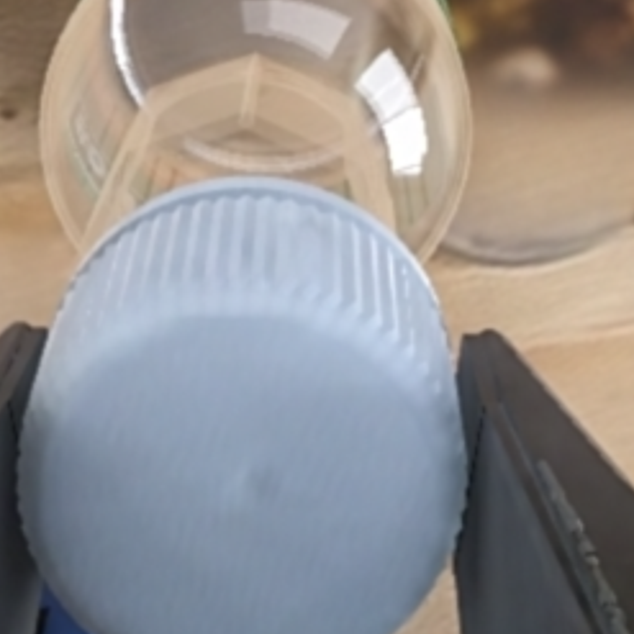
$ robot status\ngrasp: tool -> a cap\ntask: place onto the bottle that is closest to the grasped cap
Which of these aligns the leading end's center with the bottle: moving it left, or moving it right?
left
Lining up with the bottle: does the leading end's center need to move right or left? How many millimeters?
1.8 mm left
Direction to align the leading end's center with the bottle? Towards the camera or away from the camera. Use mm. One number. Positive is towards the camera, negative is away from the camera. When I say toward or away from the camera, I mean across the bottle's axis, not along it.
+5.9
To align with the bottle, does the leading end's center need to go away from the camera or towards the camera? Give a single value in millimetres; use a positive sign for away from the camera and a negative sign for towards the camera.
-5.9
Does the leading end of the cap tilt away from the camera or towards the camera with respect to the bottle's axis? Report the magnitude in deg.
0 deg
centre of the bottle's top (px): (236, 267)
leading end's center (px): (250, 364)
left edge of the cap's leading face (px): (52, 347)
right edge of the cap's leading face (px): (447, 382)
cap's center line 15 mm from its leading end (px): (244, 446)
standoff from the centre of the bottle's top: 6.0 mm
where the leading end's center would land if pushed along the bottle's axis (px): (252, 336)
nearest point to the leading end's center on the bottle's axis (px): (234, 293)
